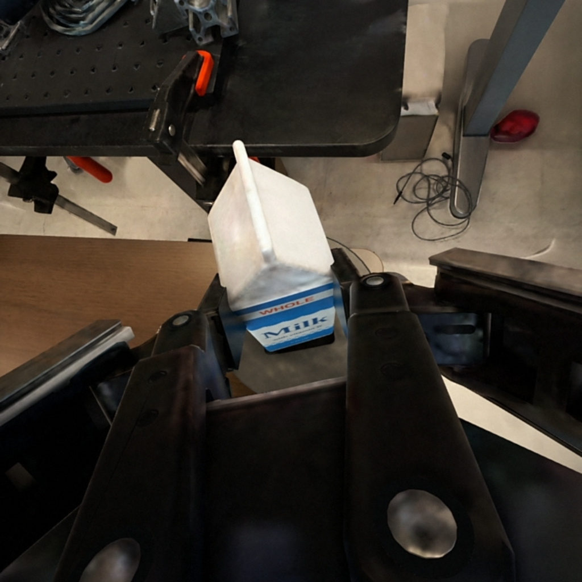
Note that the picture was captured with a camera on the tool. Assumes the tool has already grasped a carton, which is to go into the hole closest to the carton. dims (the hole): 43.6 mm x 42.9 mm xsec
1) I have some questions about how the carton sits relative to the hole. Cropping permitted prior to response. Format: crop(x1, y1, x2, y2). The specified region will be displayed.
crop(120, 100, 420, 400)
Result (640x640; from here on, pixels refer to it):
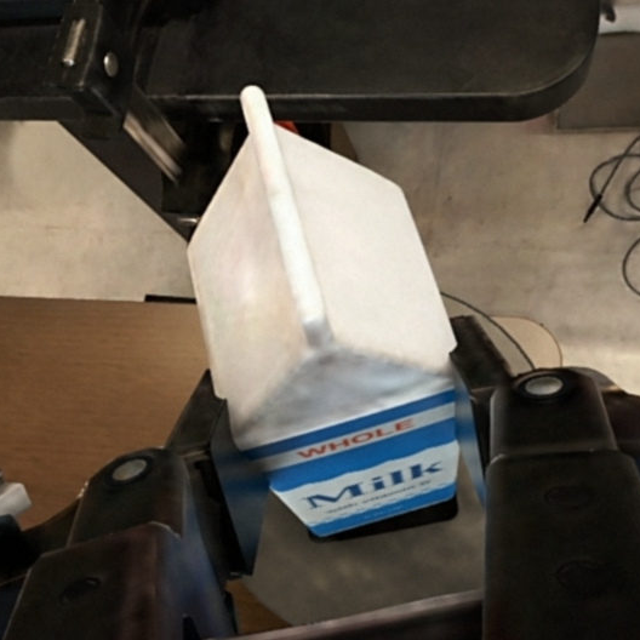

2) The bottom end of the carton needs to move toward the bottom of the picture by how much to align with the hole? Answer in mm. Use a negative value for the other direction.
0.5

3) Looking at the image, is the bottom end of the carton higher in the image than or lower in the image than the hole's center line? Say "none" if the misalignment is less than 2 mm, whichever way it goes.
none

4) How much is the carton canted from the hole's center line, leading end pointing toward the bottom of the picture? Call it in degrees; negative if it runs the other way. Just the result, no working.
9.7

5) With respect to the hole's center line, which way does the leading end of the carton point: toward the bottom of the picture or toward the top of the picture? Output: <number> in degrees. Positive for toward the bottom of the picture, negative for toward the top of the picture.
9.7

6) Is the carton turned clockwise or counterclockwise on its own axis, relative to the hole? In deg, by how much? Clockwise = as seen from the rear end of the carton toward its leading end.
Counterclockwise, 7.1°

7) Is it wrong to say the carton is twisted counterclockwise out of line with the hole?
No

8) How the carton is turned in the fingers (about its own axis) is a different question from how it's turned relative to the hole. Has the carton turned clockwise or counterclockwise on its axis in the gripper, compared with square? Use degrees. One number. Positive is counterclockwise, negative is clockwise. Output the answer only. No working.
5.4

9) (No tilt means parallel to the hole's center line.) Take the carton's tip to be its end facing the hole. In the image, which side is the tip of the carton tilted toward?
Left

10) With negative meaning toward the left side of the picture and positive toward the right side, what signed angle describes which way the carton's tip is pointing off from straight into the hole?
-5.5°
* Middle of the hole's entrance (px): (371, 455)
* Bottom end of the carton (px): (367, 450)
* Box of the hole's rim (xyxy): [288, 365, 462, 546]
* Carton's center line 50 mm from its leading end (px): (339, 375)
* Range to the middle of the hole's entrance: 18.6 cm
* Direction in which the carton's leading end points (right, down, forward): [0.11, 0.36, 0.93]

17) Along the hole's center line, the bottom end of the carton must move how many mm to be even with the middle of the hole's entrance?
Unclear when looking along the axis: probably 3 to 22 mm. A look from the side would settle it.
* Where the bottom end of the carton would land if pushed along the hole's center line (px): (371, 453)
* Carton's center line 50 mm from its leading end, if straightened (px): (315, 416)
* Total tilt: 11.2°
